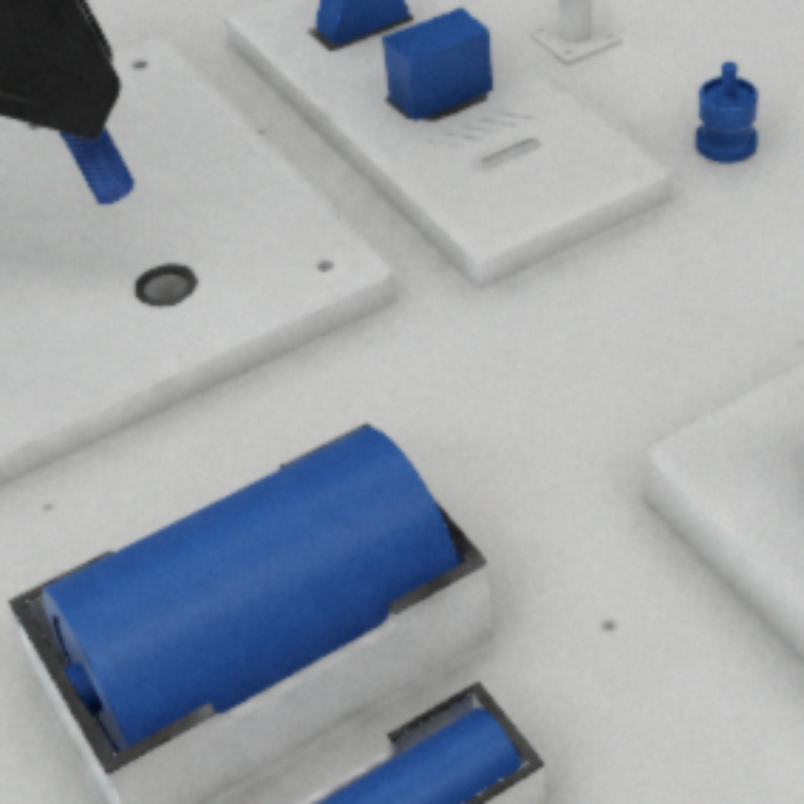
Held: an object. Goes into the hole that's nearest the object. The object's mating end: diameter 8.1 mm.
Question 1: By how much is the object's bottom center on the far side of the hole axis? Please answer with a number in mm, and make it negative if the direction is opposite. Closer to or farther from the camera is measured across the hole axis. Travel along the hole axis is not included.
-1
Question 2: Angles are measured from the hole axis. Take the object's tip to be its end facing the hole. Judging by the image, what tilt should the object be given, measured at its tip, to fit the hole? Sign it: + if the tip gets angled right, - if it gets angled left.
-12°
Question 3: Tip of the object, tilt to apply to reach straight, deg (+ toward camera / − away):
-10°
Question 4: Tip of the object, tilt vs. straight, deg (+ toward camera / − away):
10°
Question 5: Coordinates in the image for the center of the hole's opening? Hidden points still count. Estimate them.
(165, 285)
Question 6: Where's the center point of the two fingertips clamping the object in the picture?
(105, 92)
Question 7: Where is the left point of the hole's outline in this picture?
(143, 290)
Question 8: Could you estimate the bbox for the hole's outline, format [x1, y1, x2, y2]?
[143, 270, 187, 299]
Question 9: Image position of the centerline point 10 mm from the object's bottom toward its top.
(93, 149)
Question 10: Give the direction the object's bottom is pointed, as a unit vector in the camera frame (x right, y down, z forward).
[0.27, 0.79, 0.55]
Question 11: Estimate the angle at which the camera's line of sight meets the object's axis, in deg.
64°
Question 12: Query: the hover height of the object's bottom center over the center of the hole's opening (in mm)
26 mm
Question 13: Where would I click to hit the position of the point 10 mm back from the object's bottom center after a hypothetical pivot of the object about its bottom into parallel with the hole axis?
(105, 150)
